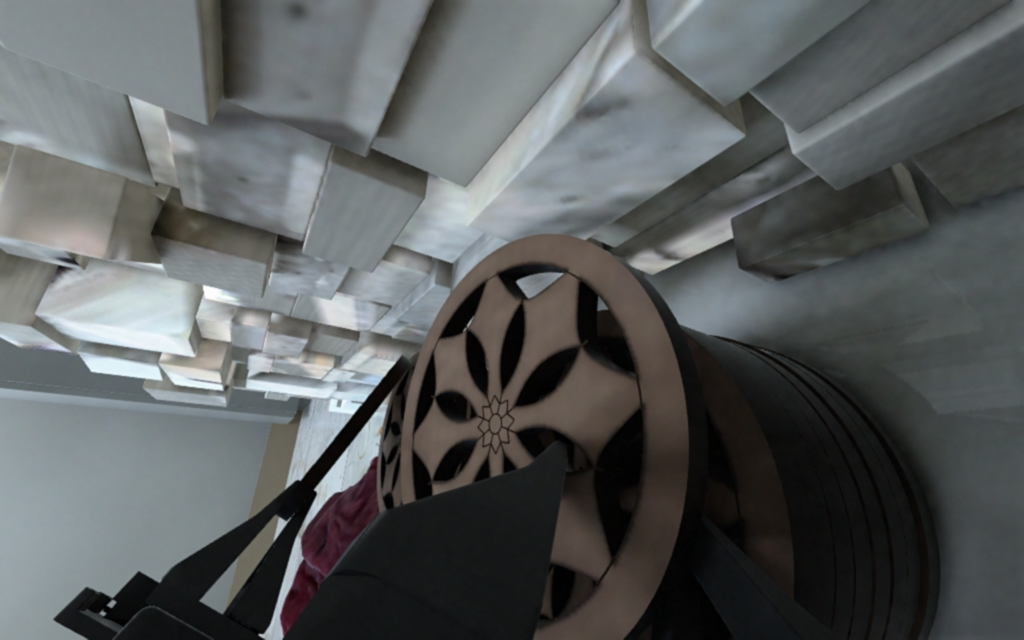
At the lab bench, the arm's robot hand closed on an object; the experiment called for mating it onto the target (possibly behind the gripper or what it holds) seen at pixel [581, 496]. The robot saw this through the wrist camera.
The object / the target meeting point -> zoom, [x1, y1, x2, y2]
[320, 20, 940, 640]
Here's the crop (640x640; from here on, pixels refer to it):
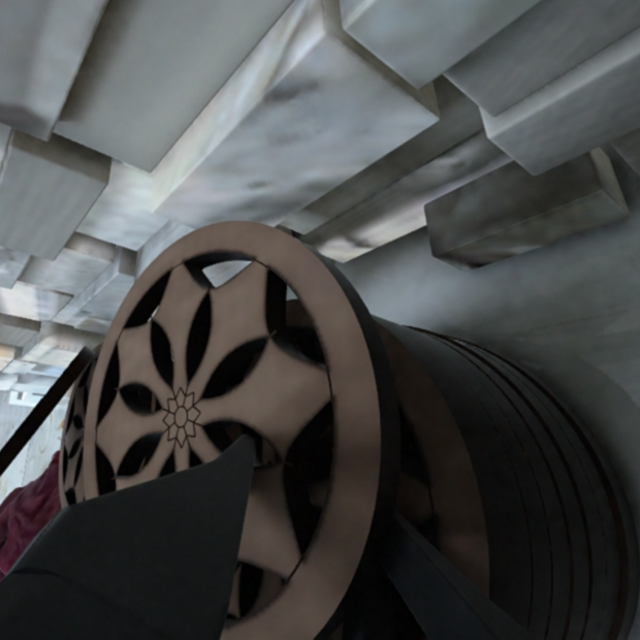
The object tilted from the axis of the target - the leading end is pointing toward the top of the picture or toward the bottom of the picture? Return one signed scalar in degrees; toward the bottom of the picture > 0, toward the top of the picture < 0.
-2
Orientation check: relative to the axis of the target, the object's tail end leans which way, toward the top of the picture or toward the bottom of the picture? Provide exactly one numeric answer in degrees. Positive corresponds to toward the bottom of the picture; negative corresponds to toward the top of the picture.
2
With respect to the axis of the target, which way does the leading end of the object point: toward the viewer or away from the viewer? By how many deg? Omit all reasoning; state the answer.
away, 9 degrees
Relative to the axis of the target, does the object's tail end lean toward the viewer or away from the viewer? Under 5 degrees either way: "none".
toward
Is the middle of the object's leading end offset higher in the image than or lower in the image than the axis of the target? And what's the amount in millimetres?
higher, 22.0 mm
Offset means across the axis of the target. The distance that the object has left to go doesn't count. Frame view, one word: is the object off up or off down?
up
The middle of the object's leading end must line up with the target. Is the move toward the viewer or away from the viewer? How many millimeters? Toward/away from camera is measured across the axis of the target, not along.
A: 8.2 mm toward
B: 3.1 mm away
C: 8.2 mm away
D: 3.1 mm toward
A
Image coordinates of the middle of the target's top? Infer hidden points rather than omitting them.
[269, 491]
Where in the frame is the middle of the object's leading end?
[202, 418]
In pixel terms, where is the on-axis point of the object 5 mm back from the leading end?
[191, 417]
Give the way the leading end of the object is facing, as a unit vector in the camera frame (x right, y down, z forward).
[0.75, 0.23, 0.62]
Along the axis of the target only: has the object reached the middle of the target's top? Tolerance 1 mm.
no
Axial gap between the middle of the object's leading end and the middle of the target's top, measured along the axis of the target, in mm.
23.8 mm
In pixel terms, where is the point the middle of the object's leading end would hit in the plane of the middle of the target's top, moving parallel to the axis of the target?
[256, 425]
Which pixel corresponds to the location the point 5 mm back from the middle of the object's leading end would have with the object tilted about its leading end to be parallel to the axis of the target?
[190, 417]
